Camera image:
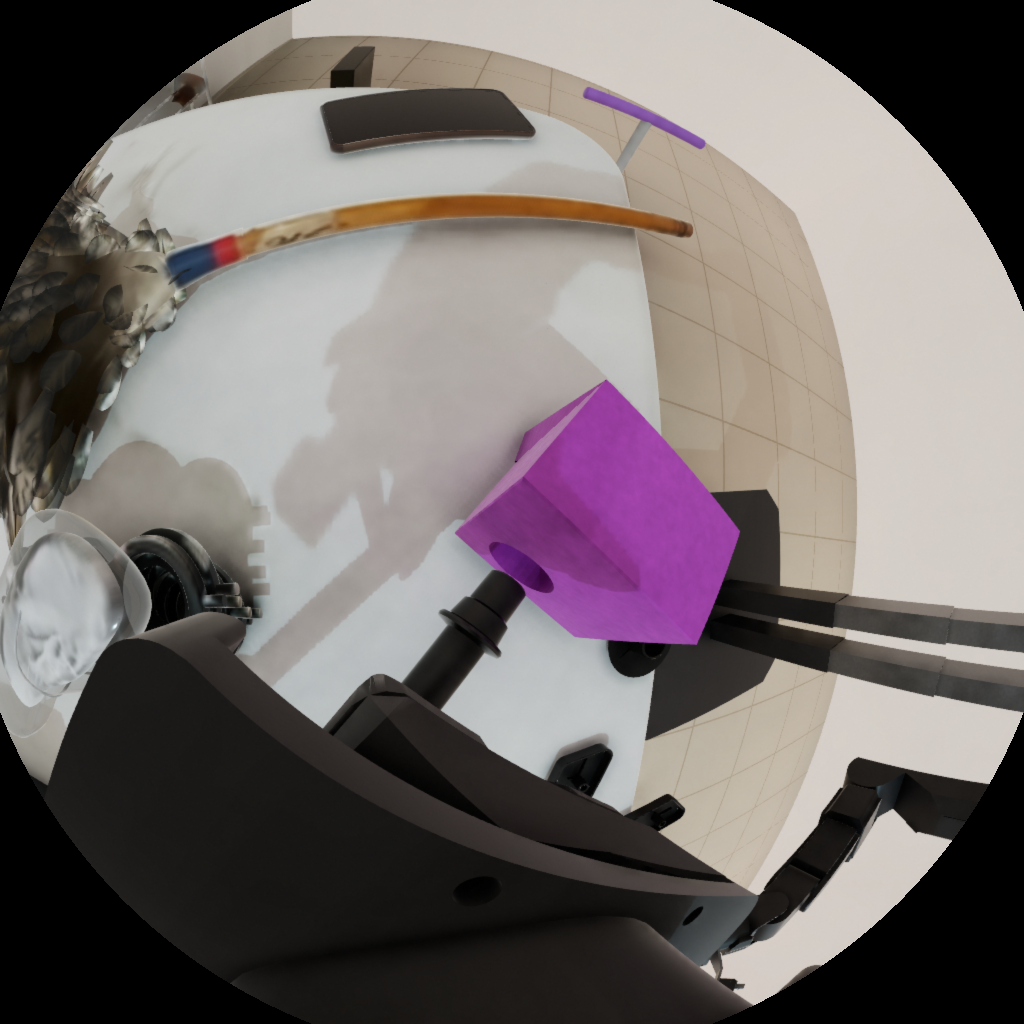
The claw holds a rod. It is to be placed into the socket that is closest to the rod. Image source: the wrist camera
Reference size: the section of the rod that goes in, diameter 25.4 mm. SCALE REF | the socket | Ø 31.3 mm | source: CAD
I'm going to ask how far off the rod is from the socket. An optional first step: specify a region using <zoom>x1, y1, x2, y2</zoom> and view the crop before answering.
<zoom>360, 450, 630, 720</zoom>
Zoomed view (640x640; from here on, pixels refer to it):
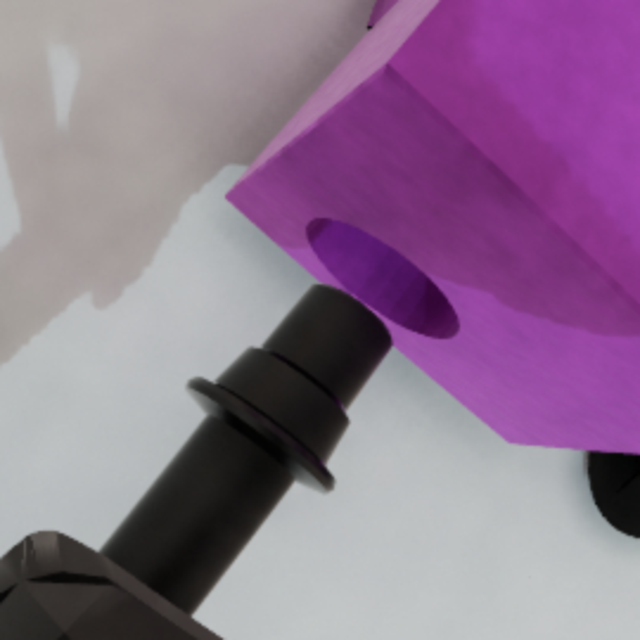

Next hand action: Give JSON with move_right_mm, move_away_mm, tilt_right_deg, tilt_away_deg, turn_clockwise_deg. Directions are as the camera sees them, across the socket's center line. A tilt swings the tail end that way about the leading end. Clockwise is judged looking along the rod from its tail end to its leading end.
{"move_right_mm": 0.5, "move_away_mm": 17.0, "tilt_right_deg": 0, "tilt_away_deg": 0, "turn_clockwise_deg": 0}

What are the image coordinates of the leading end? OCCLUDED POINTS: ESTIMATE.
x=352, y=313

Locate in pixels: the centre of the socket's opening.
x=380, y=281

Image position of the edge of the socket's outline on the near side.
x=401, y=254

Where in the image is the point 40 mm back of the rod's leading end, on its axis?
x=184, y=533

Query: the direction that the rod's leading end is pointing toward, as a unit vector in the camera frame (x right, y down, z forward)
[0.57, -0.70, 0.42]

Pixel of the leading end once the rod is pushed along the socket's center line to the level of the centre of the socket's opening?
x=400, y=249

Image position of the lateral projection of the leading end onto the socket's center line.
x=337, y=338
